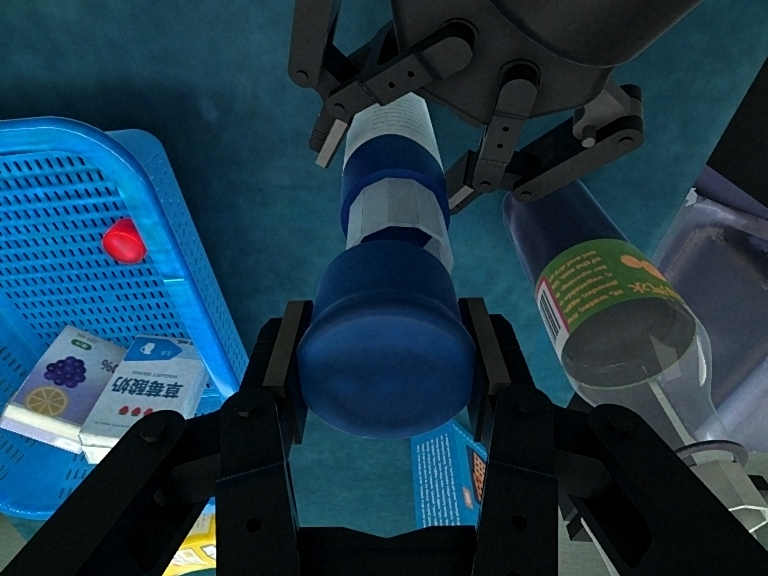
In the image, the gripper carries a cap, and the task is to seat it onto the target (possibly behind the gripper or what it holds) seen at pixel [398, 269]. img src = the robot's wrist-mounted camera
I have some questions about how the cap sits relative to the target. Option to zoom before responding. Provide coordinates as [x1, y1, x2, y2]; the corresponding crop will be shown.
[220, 150, 550, 480]
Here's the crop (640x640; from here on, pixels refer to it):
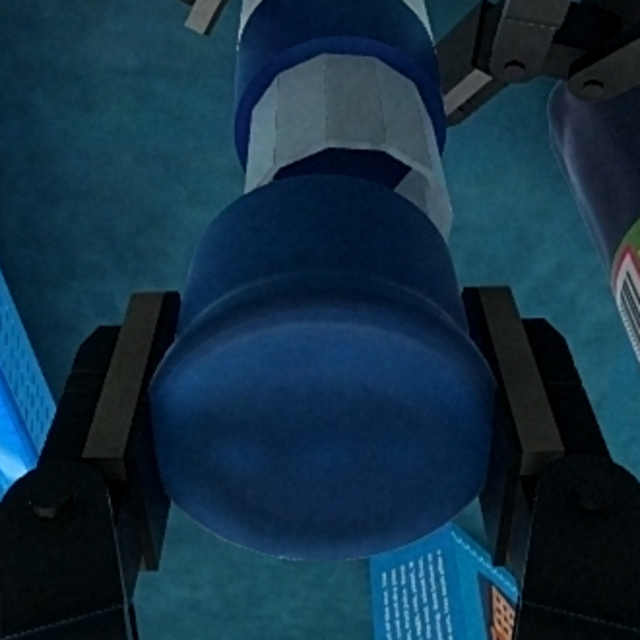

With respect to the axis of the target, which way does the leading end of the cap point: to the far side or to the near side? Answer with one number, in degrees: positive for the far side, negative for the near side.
4

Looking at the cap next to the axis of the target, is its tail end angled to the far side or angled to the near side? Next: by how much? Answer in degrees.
Near side, 4 degrees

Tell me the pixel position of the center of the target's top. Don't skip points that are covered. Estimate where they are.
(346, 231)

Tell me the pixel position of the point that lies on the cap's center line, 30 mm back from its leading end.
(323, 414)

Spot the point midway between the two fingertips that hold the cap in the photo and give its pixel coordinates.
(322, 352)

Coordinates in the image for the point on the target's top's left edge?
(240, 236)

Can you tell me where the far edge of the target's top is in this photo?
(349, 312)

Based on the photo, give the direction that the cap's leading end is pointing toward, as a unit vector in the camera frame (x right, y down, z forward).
[0.00, -0.56, 0.83]

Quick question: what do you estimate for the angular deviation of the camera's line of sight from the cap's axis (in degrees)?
36 degrees

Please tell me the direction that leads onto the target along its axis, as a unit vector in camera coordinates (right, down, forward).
[-0.01, -0.62, 0.78]

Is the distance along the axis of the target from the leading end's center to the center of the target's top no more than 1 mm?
No

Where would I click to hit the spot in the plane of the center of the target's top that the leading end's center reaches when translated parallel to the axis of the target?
(320, 231)

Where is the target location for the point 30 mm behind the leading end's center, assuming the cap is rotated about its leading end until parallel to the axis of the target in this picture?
(325, 425)
